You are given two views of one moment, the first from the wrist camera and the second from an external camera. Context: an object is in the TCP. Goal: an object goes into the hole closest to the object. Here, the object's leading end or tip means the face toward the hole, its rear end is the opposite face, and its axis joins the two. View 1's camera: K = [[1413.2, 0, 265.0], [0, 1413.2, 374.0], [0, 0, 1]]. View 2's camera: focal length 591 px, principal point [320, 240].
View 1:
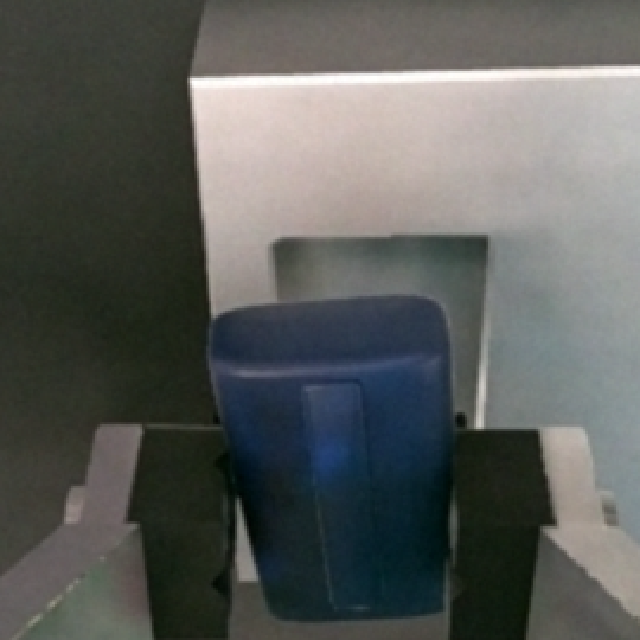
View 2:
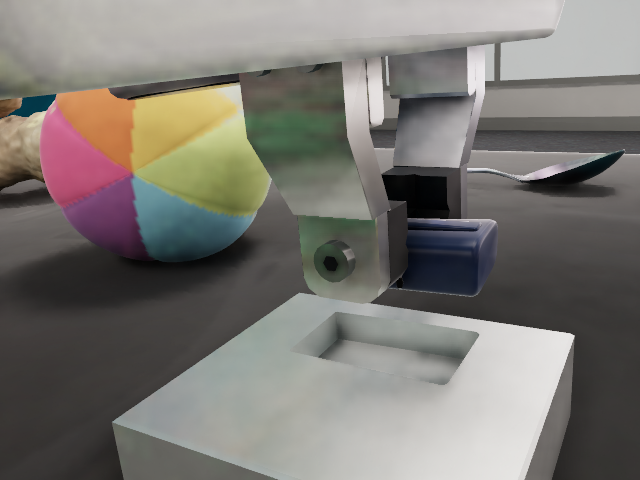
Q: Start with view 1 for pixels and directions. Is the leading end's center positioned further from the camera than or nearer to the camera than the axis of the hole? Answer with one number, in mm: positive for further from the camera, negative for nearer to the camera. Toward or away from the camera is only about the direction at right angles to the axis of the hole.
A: -4
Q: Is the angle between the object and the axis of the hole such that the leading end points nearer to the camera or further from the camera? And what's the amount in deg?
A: 0°
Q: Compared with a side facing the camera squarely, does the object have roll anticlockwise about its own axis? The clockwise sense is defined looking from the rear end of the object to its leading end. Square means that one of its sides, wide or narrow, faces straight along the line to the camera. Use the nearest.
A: yes
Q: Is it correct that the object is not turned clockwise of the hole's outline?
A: Yes
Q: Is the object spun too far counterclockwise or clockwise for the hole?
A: Counterclockwise
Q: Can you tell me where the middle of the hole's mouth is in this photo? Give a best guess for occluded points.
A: [381, 372]
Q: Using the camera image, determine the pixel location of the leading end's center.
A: [342, 429]
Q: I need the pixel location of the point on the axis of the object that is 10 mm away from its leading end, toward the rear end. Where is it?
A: [341, 488]
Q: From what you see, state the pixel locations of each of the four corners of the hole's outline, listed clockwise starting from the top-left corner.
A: [266, 238], [496, 233], [482, 489], [282, 490]
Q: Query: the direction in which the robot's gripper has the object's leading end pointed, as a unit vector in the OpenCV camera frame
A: [0.05, -0.61, 0.79]
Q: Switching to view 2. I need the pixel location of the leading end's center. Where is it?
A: [406, 275]
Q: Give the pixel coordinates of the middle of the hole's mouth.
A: [384, 342]
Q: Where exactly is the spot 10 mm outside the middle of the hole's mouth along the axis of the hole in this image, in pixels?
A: [382, 304]
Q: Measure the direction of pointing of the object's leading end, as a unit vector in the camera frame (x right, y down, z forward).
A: [0.07, 0.95, 0.29]
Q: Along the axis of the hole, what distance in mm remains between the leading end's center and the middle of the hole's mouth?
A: 16 mm
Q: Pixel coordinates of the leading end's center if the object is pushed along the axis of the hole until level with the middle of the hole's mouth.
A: [408, 337]
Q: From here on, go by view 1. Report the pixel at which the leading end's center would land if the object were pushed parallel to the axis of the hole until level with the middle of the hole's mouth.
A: [343, 344]
